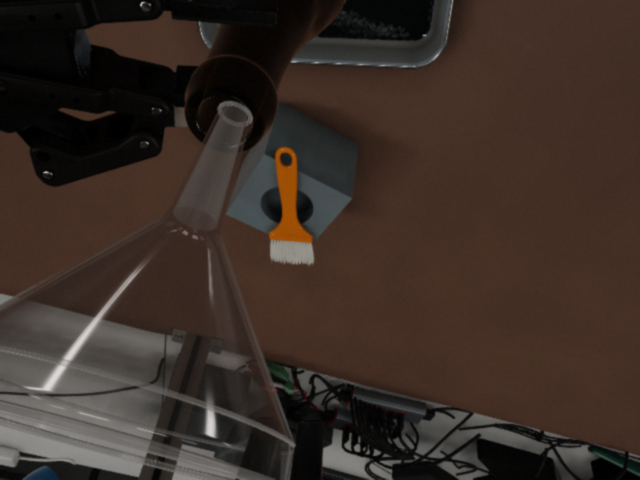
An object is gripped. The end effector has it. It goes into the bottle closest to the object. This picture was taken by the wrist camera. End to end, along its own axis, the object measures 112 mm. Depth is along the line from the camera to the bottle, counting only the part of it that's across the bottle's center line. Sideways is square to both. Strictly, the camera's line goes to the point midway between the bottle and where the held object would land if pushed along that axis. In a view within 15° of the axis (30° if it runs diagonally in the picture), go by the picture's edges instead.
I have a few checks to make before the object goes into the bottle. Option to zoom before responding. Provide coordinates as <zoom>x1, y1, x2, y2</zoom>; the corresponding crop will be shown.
<zoom>130, 50, 340, 260</zoom>
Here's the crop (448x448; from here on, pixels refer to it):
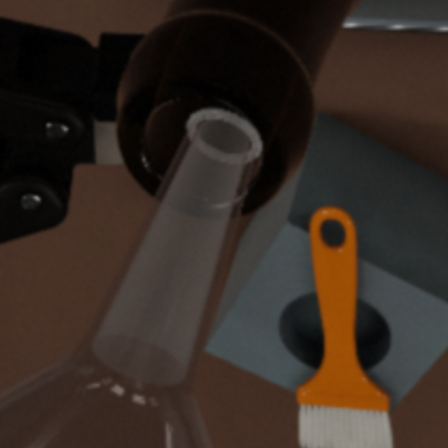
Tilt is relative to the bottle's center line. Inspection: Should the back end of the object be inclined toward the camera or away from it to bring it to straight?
The back end should be inclined 17° toward the camera.
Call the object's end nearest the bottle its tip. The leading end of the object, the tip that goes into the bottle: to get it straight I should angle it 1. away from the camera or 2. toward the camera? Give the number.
1
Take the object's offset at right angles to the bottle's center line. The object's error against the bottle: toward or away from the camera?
Toward
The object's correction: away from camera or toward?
Away from the camera.
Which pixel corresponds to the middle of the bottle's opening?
(200, 152)
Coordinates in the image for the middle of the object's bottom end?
(225, 132)
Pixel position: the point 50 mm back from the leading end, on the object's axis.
(121, 404)
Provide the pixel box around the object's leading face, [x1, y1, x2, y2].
[188, 105, 263, 158]
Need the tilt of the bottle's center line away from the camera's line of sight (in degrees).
39 degrees
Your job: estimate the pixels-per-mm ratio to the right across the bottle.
6.2
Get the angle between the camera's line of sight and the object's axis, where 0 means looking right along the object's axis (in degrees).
54 degrees
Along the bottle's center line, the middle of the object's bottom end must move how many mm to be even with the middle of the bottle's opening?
2 mm
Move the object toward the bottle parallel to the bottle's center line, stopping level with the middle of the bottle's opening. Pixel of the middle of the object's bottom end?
(229, 124)
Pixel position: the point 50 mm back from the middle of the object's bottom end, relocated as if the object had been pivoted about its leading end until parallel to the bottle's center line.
(143, 350)
